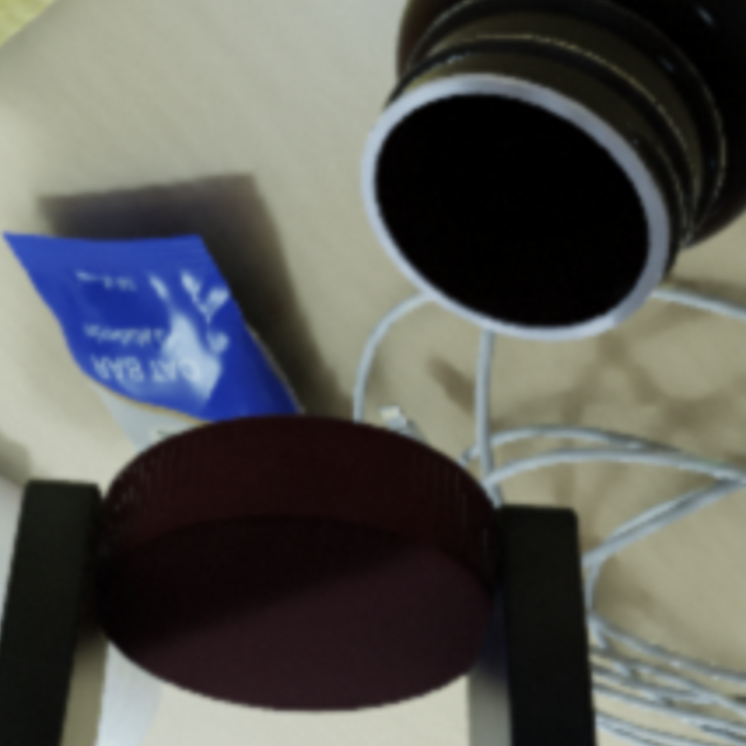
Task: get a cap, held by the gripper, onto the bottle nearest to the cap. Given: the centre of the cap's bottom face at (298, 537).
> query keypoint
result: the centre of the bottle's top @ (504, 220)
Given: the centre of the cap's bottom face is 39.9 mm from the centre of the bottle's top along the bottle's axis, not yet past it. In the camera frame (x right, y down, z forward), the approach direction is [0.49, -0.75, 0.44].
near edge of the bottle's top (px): (576, 105)
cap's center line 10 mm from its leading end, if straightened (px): (251, 611)

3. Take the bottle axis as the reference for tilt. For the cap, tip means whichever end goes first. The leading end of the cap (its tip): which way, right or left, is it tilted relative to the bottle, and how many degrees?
Left, 23.6°

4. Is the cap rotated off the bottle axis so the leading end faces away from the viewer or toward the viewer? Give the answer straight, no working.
away

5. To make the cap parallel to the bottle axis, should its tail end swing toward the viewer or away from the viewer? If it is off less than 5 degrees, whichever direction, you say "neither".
away
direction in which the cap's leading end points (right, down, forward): [0.08, -0.84, 0.53]
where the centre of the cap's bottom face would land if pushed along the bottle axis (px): (457, 281)
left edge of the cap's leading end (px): (104, 494)
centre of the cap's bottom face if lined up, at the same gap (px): (337, 490)

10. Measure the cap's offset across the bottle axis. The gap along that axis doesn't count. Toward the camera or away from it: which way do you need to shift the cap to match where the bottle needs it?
Toward

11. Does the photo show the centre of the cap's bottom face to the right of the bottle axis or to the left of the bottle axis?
left

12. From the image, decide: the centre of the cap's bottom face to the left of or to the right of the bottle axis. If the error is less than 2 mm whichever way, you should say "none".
none
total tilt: 24.9 degrees
